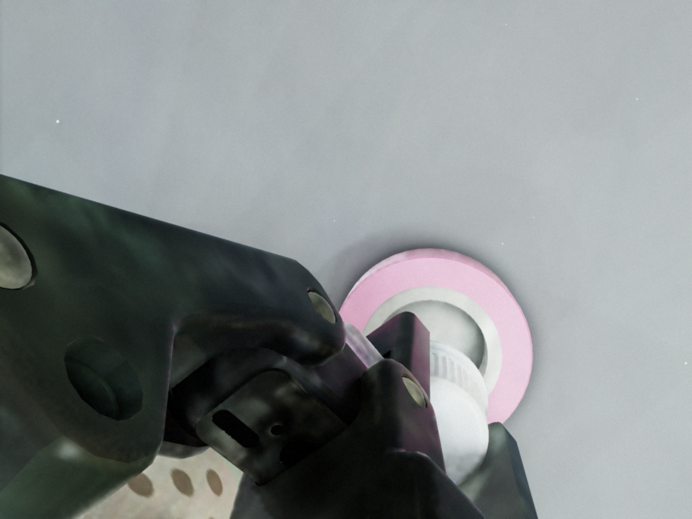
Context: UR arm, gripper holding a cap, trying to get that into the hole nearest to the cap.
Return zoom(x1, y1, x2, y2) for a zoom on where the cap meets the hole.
zoom(240, 240, 510, 510)
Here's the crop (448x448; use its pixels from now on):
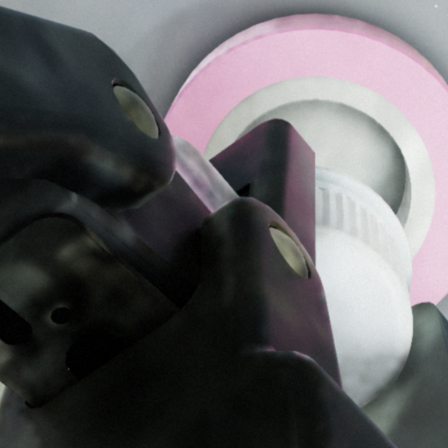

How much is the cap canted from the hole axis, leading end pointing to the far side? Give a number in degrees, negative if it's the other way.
-7.4

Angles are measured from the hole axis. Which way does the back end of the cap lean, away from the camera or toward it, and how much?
Away from the camera, 7.4 degrees.

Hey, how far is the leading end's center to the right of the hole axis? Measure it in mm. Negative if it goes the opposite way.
-2.2

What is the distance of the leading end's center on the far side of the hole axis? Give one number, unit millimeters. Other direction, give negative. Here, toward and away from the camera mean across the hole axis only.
0.2

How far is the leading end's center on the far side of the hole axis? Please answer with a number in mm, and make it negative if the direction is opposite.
0.2
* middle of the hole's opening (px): (314, 192)
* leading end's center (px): (300, 264)
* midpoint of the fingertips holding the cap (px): (301, 273)
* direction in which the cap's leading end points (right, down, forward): [0.11, -0.26, 0.96]
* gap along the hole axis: 32.4 mm
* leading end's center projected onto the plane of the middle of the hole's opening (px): (300, 193)
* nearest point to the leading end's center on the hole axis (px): (317, 263)
